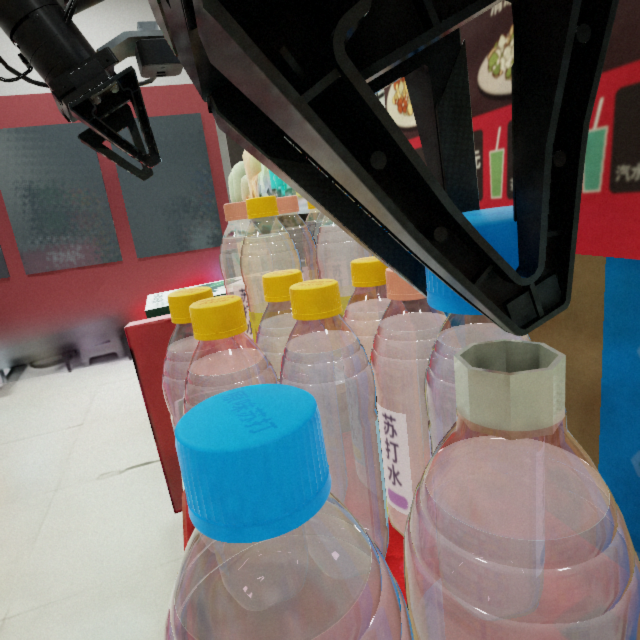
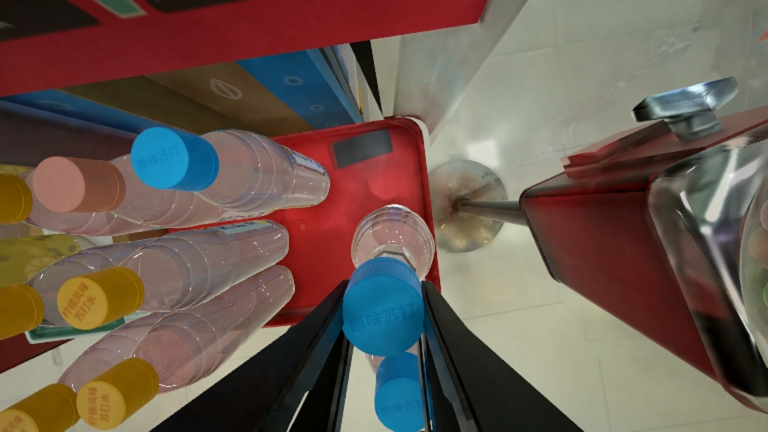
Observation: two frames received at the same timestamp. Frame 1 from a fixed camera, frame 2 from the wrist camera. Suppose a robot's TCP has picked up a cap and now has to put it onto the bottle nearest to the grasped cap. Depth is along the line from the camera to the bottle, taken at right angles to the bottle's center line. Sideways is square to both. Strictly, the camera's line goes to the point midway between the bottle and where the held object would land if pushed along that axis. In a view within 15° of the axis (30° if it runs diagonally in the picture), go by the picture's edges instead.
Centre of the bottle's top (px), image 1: (507, 355)
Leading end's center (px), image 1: (492, 295)
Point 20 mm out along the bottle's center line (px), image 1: (505, 276)
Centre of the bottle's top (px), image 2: (390, 275)
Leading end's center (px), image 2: (384, 292)
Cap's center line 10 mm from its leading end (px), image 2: (383, 304)
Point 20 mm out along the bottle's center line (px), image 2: (388, 291)
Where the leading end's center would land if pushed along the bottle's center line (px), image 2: (386, 280)
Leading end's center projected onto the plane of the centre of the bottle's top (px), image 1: (494, 354)

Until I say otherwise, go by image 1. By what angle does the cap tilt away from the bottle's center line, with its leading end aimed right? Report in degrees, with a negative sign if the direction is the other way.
2

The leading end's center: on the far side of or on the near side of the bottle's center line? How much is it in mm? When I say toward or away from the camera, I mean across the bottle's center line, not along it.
0.4 mm to the far side

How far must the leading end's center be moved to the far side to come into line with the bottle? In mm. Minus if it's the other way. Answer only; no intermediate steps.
-0.4

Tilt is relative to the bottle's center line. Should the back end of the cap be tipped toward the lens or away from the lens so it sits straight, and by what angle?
Away from the lens, 2°

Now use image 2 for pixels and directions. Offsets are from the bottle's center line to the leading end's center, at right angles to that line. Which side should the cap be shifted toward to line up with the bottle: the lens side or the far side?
the lens side
